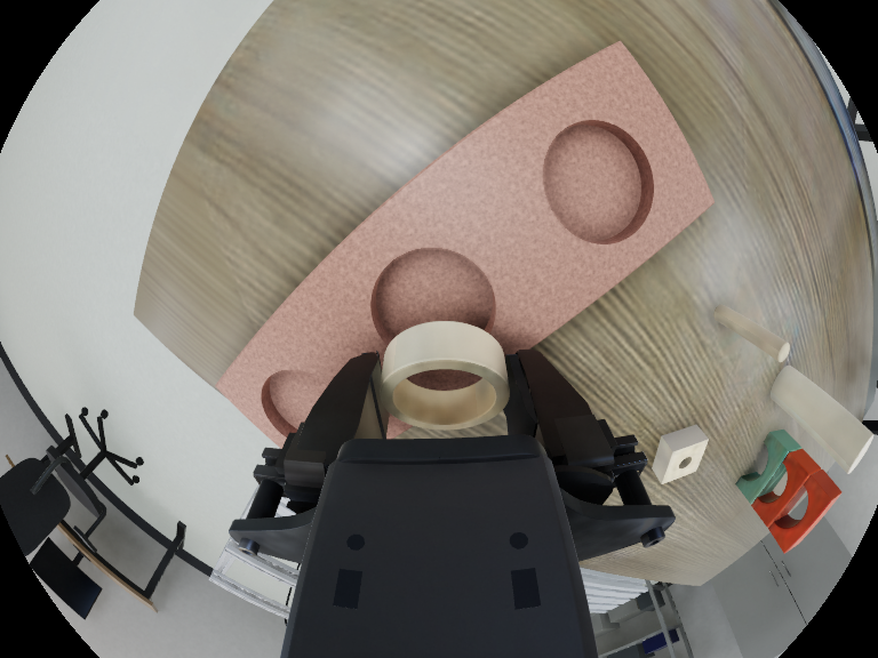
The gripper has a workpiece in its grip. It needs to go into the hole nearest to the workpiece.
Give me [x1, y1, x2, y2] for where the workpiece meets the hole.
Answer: [290, 150, 620, 480]
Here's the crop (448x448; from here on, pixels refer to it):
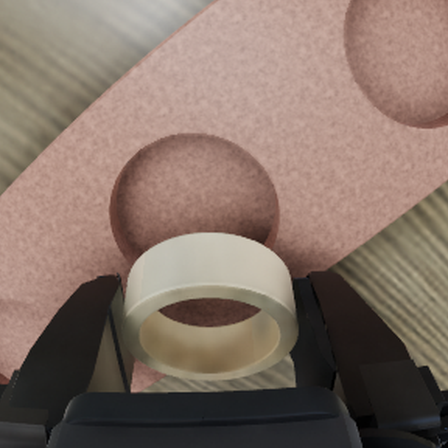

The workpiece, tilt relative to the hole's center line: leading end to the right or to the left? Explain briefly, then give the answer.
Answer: Leading end at [209, 289]
10 mm back along its center line: [210, 323]
If it were straight, that would be at [209, 310]
The difference has a component of 2.3 px to the right
At about 4.35 px/mm, that's 2.3 / 4.35 = 0.5 mm
Its back end leans asin(0.5 / 10) = 3° that way, so its leading end points to the left
Final answer: Left

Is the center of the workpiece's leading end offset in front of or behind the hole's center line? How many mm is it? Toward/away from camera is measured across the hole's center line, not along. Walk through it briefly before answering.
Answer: Leading end at [209, 289], hole at [193, 218]
Gap along the axis ≈ 11.7 mm
Pushed straight in, it lands at [210, 269]
Its miss has a component of 49.6 px away from the viewer
Scale that way ≈ 3.48 px/mm
Offset = 49.6 / 3.48 = 14.3 mm
Final answer: Behind, 14.3 mm

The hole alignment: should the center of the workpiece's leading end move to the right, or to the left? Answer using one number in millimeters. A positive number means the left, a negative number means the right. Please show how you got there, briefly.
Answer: Leading end at [209, 289], hole at [193, 218]
Gap along the axis ≈ 11.7 mm
Pushed straight in, it lands at [210, 269]
Its miss has a component of 19.9 px to the right
Scale that way ≈ 3.79 px/mm
Offset = 19.9 / 3.79 = 5.3 mm
Final answer: +5.3

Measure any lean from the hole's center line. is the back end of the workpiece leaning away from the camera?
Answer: yes

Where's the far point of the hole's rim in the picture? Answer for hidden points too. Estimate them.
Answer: [189, 294]

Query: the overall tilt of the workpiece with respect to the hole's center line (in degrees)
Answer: 23 deg
